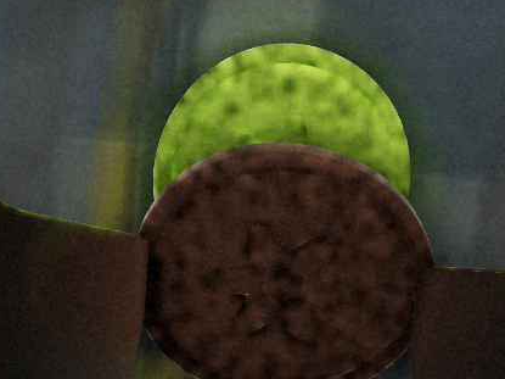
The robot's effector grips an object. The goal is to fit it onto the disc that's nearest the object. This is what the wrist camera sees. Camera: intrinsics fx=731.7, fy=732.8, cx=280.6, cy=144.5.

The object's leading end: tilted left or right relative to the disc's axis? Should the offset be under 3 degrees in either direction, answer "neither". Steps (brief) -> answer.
Leading end at [283, 267]
10 mm back along its center line: [284, 300]
If it were straight, that would be at [283, 289]
The difference has a component of 0.9 px right
At about 6.67 px/mm, that's 0.9 / 6.67 = 0.1 mm
Its rear end leans asin(0.1 / 10) = 1° that way, so its leading end points left
=> neither
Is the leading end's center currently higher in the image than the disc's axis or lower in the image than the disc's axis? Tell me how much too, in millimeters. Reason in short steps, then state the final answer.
Leading end at [283, 267], disc at [280, 182]
Gap along the axis ≈ 7.7 mm
Pushed straight on, it lands at [282, 252]
Its miss has a component of 70.4 px down in the image
Scale that way ≈ 5.65 px/mm
Offset = 70.4 / 5.65 = 12.5 mm
=> lower, 12.5 mm
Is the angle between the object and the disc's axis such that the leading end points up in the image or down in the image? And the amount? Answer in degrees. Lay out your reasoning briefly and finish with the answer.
Leading end at [283, 267]
10 mm back along its center line: [284, 300]
If it were straight, that would be at [283, 289]
The difference has a component of 11.9 px down in the image
At about 6.38 px/mm, that's 11.9 / 6.38 = 1.9 mm
Its rear end leans asin(1.9 / 10) = 11° that way, so its leading end points up in the image
=> up, 11 degrees
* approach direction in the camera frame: [-0.01, -0.16, 0.99]
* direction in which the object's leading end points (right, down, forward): [-0.02, -0.34, 0.94]
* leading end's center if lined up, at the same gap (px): [280, 192]
